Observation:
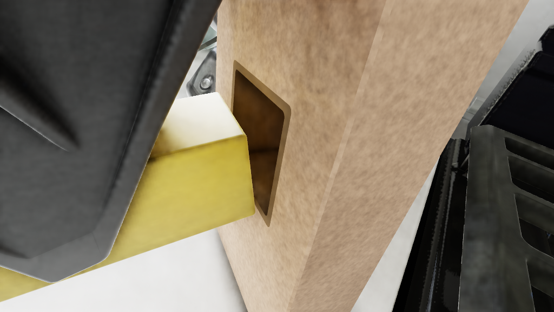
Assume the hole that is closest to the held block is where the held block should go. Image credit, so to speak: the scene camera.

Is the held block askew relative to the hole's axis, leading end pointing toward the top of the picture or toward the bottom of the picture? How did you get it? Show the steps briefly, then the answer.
Leading end at (237, 151)
20 mm back along its center line: (165, 169)
If it were straight, that would be at (163, 160)
The difference has a component of 10.1 px toward the bottom of the picture
At about 3.81 px/mm, that's 10.1 / 3.81 = 2.7 mm
Its back end leans asin(2.7 / 20) = 8° that way, so its leading end points toward the top of the picture
So: Up

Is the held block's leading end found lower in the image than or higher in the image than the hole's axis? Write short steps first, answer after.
Leading end at (237, 151), hole at (250, 139)
Gap along the axis ≈ 3.0 mm
Pushed straight in, it lands at (247, 149)
Its miss has a component of 9.7 px toward the bottom of the picture
Scale that way ≈ 3.46 px/mm
Offset = 9.7 / 3.46 = 2.8 mm
So: Lower

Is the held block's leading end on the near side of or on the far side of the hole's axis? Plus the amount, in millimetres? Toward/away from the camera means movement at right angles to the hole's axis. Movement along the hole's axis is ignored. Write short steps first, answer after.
Leading end at (237, 151), hole at (250, 139)
Gap along the axis ≈ 3.0 mm
Pushed straight in, it lands at (247, 149)
Its miss has a component of 4.4 px to the far side
Scale that way ≈ 1.23 px/mm
Offset = 4.4 / 1.23 = 3.6 mm
So: Far side, 3.6 mm

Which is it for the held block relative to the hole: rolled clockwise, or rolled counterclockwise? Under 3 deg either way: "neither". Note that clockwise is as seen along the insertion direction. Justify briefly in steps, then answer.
Across its leading end, its midline runs from (231, 109) to (242, 184)
Matched to the hole, that would run from (231, 109) to (242, 184)
So it's rolled about 0°
So: neither

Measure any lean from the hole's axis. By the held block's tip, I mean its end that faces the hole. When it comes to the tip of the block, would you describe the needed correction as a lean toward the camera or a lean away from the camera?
Away

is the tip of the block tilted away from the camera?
no

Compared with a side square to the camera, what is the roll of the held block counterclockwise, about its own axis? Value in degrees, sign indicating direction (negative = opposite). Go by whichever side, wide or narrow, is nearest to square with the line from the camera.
-36
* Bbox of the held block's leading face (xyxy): [219, 90, 256, 215]
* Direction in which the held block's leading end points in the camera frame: [0.92, -0.26, 0.30]
